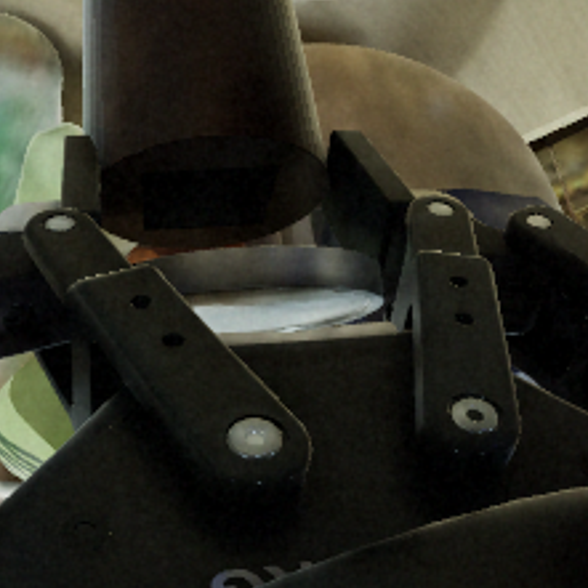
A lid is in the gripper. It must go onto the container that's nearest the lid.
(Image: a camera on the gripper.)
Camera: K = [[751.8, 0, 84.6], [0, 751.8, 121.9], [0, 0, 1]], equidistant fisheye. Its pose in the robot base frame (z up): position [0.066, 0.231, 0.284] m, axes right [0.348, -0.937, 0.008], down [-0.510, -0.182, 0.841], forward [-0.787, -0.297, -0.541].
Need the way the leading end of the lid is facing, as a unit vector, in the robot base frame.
[0.13, 0.04, -0.99]
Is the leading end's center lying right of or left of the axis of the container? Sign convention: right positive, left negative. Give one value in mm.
4
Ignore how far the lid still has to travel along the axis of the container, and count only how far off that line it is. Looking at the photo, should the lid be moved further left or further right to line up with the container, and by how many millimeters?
Further left, 4 mm
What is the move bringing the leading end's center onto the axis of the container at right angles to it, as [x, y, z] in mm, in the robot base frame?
[-10.2, -1.3, 0.0]
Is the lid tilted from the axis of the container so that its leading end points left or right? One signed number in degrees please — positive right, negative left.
2
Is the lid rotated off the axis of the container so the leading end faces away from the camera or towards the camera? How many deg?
towards, 8°
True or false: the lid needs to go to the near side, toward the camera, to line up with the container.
False
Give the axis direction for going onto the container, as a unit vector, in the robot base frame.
[0.00, 0.00, -1.00]
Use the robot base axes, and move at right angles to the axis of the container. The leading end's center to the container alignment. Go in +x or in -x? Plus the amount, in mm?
-x, 10 mm
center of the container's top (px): (207, 200)
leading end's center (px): (236, 283)
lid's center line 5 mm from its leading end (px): (238, 309)
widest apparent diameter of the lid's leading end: 289 px
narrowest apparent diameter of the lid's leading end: 62 px
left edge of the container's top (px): (85, 212)
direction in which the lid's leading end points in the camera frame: [0.00, -0.91, 0.42]
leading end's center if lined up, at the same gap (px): (216, 301)
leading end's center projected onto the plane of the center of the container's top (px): (225, 178)
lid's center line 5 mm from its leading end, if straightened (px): (238, 308)
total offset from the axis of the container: 10 mm
